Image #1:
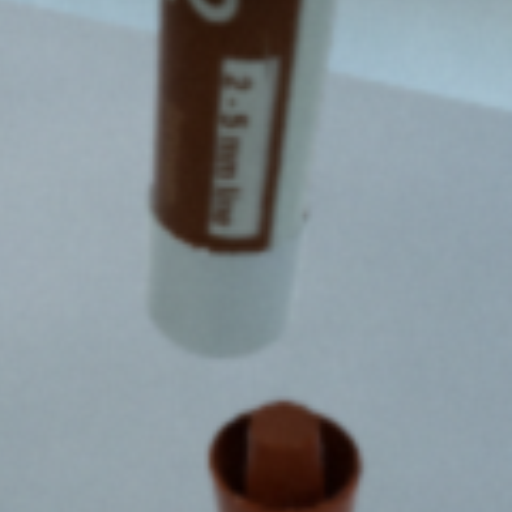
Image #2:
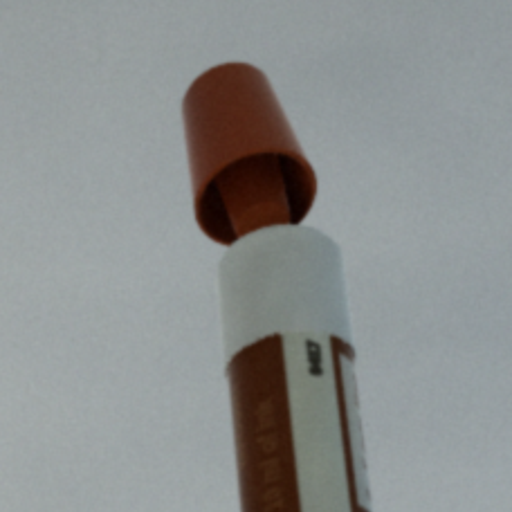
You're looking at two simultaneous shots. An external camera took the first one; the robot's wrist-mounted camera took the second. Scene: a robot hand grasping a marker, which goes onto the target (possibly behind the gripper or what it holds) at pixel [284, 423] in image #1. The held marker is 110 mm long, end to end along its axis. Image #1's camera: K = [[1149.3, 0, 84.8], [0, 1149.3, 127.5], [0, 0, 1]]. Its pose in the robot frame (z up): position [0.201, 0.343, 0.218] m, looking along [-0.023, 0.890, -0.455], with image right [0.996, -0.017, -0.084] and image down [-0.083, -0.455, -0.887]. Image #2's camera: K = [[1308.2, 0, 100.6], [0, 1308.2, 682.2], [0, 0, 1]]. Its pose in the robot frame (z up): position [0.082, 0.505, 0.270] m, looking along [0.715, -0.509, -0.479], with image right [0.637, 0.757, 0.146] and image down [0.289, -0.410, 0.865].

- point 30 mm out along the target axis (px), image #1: (282, 214)
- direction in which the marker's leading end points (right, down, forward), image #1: [0.01, 0.79, 0.61]
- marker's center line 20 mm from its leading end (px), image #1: (229, 177)
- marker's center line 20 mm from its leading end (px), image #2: (292, 387)
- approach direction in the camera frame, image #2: [-0.15, -0.87, 0.48]
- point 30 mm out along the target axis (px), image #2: (307, 375)

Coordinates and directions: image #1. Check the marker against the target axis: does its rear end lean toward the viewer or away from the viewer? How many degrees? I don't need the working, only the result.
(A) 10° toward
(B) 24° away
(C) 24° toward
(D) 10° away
A

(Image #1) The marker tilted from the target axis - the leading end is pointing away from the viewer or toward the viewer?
away
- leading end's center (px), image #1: (218, 305)
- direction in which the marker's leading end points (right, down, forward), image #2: [-0.05, -0.94, 0.33]
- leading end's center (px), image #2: (278, 263)
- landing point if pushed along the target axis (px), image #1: (222, 408)

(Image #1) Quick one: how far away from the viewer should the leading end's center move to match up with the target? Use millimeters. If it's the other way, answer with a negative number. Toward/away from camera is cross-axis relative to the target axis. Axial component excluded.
-2

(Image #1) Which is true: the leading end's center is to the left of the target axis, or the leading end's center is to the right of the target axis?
left

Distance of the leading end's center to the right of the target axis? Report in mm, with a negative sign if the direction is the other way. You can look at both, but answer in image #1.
-8
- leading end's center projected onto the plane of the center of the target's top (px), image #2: (255, 185)
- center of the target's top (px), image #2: (263, 225)
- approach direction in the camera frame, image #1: [0.08, 0.89, 0.45]

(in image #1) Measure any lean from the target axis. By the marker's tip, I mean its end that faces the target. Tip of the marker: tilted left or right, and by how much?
Left by 5°

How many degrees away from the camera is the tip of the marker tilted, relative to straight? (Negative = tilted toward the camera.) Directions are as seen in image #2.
-8°

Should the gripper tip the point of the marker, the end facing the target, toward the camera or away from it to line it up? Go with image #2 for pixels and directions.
Away from it
